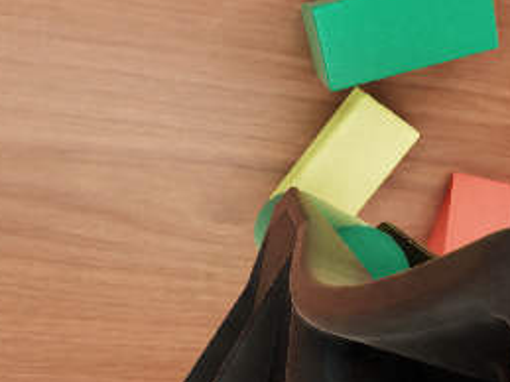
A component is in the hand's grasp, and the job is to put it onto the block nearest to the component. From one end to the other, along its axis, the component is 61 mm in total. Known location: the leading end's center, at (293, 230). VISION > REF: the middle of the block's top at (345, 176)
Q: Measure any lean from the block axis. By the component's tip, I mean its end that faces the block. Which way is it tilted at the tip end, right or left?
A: left

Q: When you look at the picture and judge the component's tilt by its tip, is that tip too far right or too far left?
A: The tip is too far left.

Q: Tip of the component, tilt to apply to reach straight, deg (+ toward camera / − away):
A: 12.4°

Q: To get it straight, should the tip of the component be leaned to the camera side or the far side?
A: Lean it 12.4° to the camera side.

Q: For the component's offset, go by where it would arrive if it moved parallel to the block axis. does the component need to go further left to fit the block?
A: no

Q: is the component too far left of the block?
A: yes

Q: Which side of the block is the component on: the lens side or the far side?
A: the far side

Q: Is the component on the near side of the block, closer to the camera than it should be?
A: No

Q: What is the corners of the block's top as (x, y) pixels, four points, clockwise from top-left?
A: (365, 93), (422, 135), (326, 252), (269, 216)

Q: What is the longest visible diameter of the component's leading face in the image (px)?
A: 82 px

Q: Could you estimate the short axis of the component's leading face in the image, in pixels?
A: 76 px

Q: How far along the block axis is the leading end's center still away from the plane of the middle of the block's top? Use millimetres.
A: 9 mm

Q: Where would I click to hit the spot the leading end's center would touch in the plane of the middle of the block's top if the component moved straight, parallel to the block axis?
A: (290, 217)
